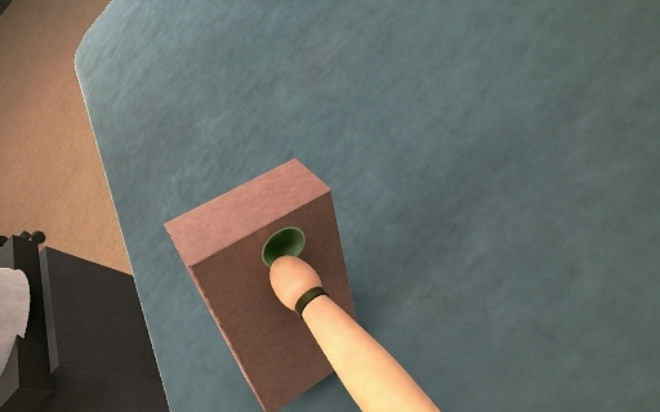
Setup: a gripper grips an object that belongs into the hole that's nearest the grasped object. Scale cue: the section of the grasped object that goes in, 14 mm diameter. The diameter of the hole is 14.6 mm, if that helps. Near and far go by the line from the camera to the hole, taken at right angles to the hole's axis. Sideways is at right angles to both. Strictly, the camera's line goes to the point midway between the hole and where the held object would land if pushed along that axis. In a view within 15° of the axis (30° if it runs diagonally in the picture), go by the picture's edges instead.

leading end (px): (277, 261)
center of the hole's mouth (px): (283, 247)
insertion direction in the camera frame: [-0.54, -0.49, 0.68]
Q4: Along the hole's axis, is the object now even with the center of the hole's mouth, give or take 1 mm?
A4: yes
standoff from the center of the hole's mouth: 0.7 mm
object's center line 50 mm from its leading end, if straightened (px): (370, 373)
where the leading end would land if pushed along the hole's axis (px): (276, 260)
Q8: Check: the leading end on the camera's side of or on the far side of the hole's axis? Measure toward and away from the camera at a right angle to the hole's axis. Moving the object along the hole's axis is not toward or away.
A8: far side
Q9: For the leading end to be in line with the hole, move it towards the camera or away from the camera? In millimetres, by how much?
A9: towards, 2.3 mm
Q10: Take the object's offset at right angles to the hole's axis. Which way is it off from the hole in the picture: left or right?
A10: Left
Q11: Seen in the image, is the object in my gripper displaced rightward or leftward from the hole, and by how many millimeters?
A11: Leftward, 4.3 mm
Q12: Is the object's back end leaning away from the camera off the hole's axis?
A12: yes
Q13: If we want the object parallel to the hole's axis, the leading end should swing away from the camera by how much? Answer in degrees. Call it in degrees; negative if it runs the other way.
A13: +10
